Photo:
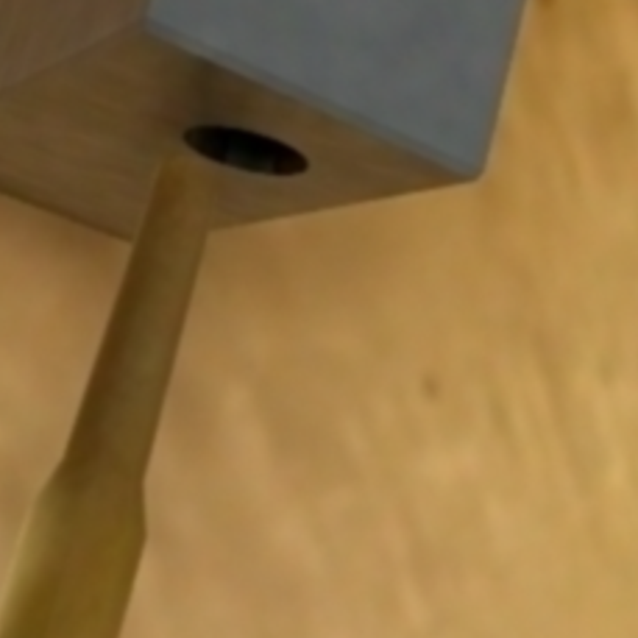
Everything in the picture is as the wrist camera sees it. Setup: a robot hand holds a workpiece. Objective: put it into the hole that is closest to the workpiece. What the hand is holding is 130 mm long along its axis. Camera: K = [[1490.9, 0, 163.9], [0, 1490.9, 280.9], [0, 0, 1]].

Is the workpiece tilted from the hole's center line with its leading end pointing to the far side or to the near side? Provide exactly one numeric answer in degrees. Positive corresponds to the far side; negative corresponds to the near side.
5

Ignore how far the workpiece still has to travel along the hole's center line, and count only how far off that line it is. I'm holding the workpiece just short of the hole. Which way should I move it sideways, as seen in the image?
Right.

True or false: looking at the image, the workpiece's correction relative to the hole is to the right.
True
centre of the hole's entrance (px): [245, 151]
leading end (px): [190, 169]
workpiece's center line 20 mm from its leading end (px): [85, 529]
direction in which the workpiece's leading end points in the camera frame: [0.27, -0.92, 0.27]
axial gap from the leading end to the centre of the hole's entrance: 2 mm
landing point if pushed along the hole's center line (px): [199, 138]
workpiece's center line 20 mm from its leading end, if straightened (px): [87, 532]
